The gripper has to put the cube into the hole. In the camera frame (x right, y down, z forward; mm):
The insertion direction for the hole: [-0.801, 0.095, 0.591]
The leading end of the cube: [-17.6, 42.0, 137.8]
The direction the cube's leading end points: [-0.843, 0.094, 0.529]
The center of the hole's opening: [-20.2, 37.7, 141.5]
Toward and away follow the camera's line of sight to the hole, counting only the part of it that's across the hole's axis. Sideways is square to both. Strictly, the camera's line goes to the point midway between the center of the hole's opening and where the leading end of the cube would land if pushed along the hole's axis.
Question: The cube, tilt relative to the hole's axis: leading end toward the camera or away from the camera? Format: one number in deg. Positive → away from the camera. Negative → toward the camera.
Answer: -4

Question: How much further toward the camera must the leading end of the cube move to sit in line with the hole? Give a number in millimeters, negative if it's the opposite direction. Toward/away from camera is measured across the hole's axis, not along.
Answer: 0.0

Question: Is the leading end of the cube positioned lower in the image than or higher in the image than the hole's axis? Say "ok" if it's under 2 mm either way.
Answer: lower

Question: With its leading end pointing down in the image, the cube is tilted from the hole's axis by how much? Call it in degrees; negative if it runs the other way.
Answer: +1
